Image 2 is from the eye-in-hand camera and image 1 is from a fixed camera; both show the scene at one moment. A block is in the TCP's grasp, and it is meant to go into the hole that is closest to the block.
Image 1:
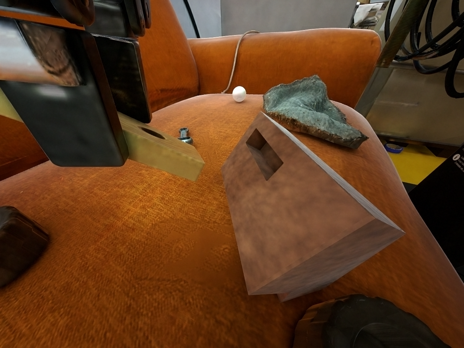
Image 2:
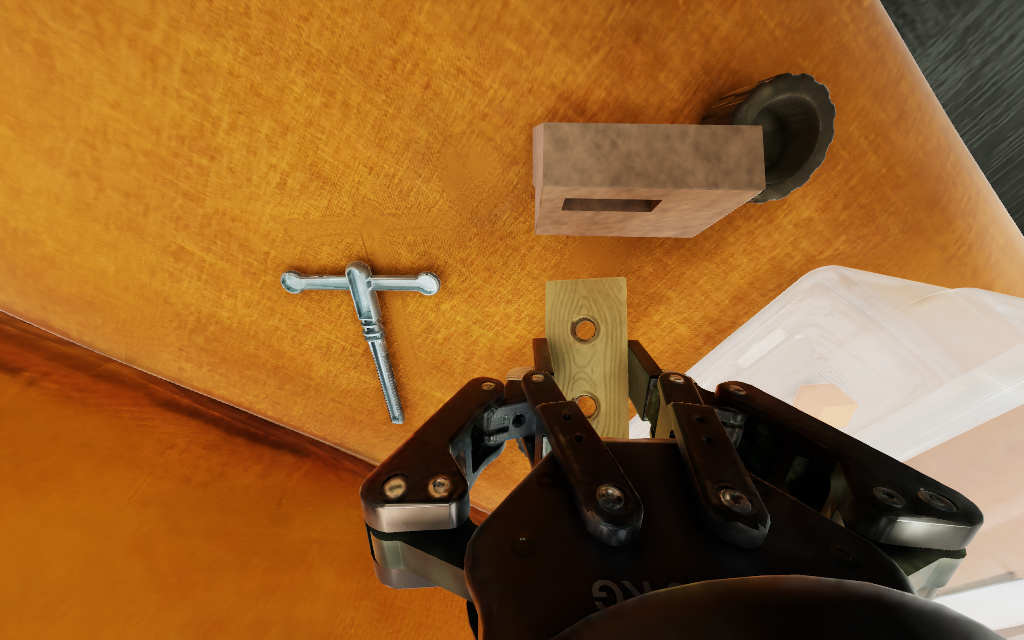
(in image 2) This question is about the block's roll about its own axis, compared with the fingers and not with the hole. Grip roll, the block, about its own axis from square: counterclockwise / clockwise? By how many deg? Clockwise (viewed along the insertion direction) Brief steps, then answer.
Across its leading end, its midline runs from (547, 283) to (626, 278)
Square in the fingers, that would run from (546, 280) to (624, 281)
So it's rolled about 18° counterclockwise
So: 18 degrees counterclockwise
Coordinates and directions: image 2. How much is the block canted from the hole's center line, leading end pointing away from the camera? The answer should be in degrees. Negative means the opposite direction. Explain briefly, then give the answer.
If it were straight, the block would be seen about 77° from end-on
It's seen about 76° from end-on
Its rear end leans 77 - 76 = 1° closer to the camera, so its leading end points farther from the camera
So: 1
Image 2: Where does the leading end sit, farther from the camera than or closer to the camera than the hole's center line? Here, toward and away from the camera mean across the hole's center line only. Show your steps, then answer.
Image 2: leading end at (585, 280), hole at (609, 205)
Image 1: leading end at (195, 161), hole at (260, 150)
Let g be the gap along the axis, d the offset away from image 2's camera, and s the offset to the right in image 2
s ≈ -11.1 mm
In image 2 it looks 35.2 mm out along the axis: 0.91 g + 0.41 d + 0.02 s = 35.2
In image 1 it looks 23.3 mm across the axis (down is positive): 1.0 d + 0.04 s = 23.3
Solving: g = 28.2 mm, d = 23.7 mm
So: Farther
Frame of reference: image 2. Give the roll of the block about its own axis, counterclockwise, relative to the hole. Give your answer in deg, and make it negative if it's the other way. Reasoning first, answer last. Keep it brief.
Across its leading end, its midline runs from (547, 283) to (626, 278)
Matched to the hole, that would run from (546, 280) to (624, 281)
So it's rolled about 18° counterclockwise
So: 18
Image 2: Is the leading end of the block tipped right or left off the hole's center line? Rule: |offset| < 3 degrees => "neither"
neither
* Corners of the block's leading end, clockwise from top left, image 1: (194, 146), (206, 164), (196, 182), (188, 159)
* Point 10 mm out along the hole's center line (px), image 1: (247, 143)
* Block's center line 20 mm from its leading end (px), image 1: (160, 146)
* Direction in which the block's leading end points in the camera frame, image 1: [0.81, 0.34, 0.48]
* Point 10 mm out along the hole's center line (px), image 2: (609, 227)
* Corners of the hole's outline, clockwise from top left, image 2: (564, 198), (662, 199), (650, 212), (561, 210)
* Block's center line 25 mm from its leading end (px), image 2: (585, 330)
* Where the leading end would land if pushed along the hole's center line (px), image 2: (585, 227)
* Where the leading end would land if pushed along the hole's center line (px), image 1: (234, 176)
